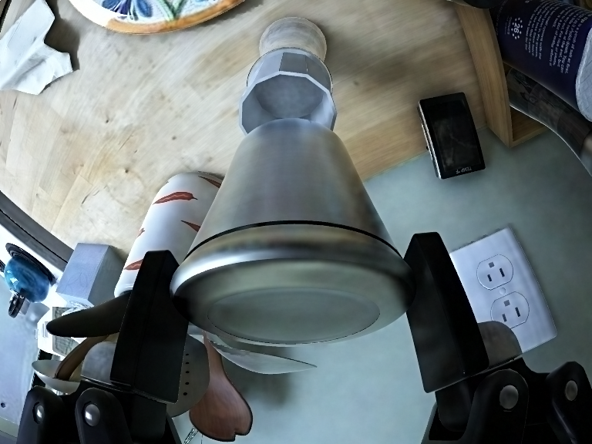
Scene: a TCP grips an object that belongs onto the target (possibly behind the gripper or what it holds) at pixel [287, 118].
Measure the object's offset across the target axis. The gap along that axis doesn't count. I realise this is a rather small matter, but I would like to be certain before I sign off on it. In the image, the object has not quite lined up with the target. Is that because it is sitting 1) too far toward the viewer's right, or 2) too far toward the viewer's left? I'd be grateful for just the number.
1
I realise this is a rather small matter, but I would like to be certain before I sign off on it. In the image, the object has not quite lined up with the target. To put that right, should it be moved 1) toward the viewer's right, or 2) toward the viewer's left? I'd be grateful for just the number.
2
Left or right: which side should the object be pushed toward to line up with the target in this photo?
left
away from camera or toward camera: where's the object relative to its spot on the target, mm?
away from camera, 15.5 mm
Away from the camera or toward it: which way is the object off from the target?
away
